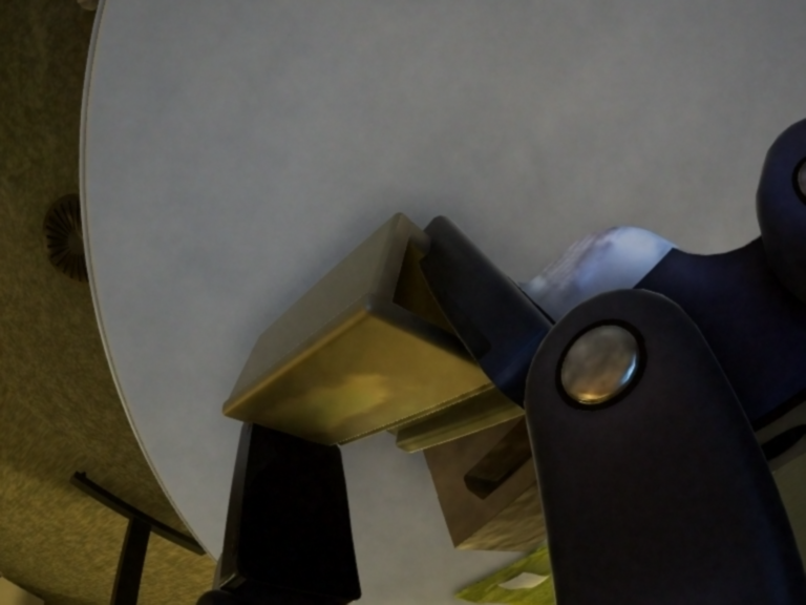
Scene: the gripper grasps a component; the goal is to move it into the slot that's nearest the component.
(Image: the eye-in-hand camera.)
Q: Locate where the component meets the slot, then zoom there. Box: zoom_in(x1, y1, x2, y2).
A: zoom_in(210, 105, 710, 605)
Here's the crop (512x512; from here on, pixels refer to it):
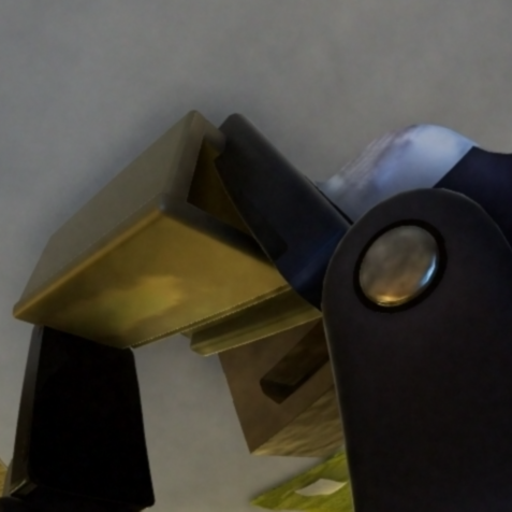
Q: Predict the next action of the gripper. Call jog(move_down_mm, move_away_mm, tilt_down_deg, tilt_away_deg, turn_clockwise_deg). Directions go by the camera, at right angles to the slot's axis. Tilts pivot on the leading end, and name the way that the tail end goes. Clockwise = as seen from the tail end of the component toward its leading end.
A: jog(-0.5, -0.2, 10, 1, -24)
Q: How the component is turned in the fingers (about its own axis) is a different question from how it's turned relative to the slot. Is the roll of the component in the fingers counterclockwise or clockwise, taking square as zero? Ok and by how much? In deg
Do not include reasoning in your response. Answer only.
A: 25 degrees clockwise
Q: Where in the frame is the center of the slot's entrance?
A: [326, 337]
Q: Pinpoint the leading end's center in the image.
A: [270, 320]
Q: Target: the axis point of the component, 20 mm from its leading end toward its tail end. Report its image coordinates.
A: [199, 271]
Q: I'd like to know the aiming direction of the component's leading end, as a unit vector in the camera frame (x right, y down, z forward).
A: [0.72, 0.57, 0.39]
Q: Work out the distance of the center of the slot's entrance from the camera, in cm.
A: 9.6 cm
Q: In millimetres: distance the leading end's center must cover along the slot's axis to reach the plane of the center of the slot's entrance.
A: 18 mm
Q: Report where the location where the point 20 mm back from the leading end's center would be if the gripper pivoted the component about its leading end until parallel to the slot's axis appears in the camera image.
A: [189, 289]
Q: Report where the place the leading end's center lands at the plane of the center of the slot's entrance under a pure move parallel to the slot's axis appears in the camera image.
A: [325, 339]
